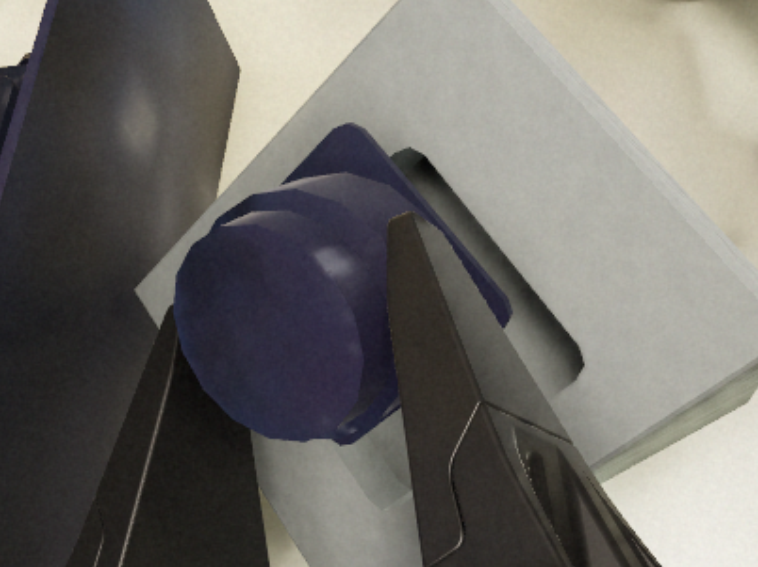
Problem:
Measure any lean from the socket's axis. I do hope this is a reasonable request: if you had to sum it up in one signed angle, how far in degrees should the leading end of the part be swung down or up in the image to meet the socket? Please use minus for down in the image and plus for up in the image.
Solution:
-8.6°
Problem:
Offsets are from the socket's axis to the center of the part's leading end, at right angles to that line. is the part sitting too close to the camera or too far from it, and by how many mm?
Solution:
too far from the camera, 4.4 mm
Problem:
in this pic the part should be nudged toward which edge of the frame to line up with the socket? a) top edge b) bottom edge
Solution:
b
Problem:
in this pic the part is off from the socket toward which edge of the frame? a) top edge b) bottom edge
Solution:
a
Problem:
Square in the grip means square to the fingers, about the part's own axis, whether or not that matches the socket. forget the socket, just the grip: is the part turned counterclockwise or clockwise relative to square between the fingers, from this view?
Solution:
counterclockwise
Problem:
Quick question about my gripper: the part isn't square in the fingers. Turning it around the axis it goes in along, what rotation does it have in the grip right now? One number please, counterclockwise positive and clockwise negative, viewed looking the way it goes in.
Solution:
19.6°
